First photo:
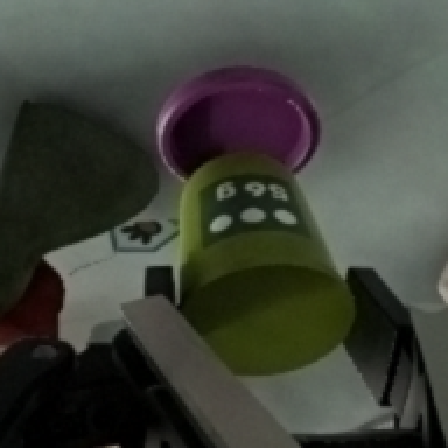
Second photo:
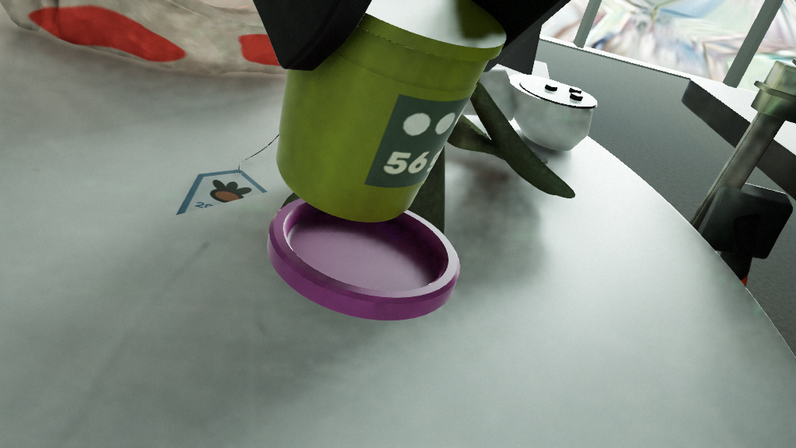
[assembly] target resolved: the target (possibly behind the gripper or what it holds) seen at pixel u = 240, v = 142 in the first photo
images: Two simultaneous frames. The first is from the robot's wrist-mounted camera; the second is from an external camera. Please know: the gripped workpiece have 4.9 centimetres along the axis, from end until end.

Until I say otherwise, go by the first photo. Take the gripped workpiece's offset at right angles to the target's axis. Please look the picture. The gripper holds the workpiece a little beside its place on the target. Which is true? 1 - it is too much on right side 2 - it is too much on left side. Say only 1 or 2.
2

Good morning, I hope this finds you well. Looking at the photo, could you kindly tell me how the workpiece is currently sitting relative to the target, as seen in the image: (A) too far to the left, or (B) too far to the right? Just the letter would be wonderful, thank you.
A

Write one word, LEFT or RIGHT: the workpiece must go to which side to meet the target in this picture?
RIGHT

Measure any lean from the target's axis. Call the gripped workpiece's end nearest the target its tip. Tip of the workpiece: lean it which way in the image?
Right

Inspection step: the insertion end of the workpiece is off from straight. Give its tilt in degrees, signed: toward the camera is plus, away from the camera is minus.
-9°

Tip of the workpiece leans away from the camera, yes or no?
Yes

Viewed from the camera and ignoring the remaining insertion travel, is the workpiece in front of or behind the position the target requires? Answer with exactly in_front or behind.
behind

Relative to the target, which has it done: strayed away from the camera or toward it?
away

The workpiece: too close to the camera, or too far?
Too far
